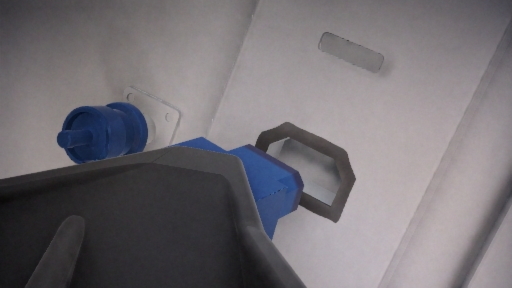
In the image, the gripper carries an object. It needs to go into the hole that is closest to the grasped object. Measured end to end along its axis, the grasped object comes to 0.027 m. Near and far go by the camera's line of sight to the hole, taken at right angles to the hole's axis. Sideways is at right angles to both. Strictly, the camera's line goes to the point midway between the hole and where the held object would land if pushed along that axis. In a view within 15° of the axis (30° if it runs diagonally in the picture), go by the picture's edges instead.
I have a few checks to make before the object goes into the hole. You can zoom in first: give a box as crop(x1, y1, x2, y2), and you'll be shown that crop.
crop(210, 60, 420, 270)
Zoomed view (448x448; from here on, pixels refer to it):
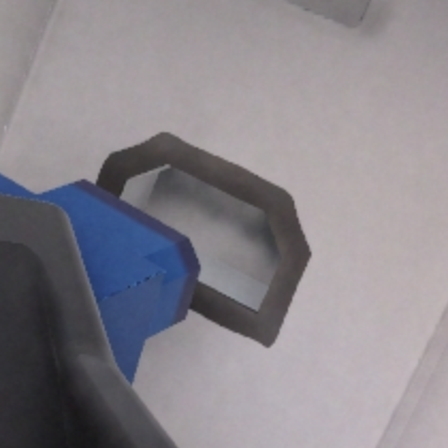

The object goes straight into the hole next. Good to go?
No. Swing the object's back end 19 degrees towards the camera, pivoting on its leading end. Move the object 1.6 mm down in the image and 2.4 mm towards the camera. Then push it straight in.
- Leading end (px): (125, 242)
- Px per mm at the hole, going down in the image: 9.7

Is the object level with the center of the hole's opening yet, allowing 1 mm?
No
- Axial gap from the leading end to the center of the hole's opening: 13.4 mm
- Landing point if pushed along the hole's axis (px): (170, 225)
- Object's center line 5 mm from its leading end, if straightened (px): (106, 250)
